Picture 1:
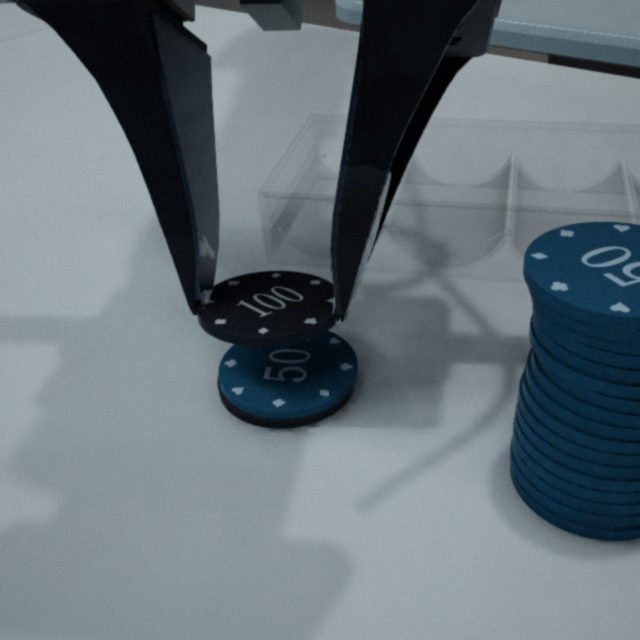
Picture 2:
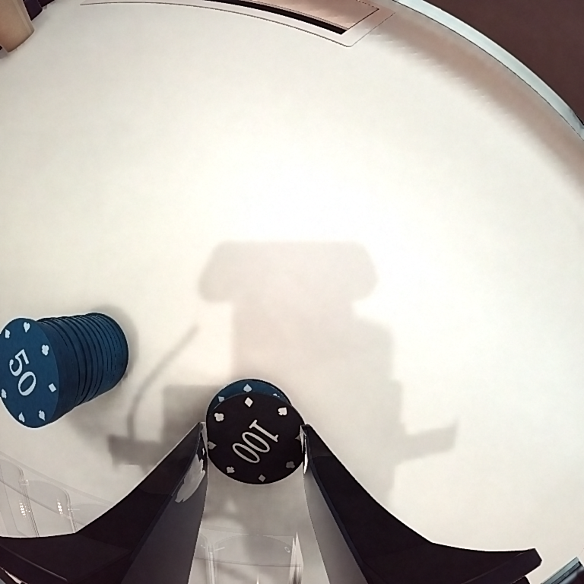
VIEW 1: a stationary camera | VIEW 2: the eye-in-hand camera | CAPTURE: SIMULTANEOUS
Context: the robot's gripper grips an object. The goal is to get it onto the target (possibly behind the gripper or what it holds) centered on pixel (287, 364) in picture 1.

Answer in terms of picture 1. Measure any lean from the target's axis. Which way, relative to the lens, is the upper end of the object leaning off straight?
Away from the lens

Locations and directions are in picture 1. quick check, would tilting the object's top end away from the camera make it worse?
yes

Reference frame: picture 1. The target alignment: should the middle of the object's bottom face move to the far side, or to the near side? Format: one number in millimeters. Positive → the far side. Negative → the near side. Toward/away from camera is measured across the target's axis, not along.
-2

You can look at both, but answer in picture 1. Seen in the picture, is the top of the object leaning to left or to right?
right

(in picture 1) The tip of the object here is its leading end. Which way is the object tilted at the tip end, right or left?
Left
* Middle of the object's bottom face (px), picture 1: (270, 310)
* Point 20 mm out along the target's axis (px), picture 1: (282, 304)
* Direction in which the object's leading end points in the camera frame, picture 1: [0.03, 0.88, 0.47]
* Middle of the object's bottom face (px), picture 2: (255, 439)
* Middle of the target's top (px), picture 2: (249, 424)
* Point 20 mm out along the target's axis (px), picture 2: (245, 439)
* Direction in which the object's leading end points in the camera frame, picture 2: [-0.07, 0.05, 1.00]
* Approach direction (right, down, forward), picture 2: [-0.07, 0.16, 0.98]
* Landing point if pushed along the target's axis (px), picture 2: (257, 426)
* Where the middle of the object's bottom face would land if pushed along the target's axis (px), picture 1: (276, 362)

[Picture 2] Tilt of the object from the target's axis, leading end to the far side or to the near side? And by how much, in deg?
Near side, 6°

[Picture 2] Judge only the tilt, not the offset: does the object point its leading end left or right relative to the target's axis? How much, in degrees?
Left, 1°

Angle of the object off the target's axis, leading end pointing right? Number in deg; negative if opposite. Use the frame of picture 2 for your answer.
-1
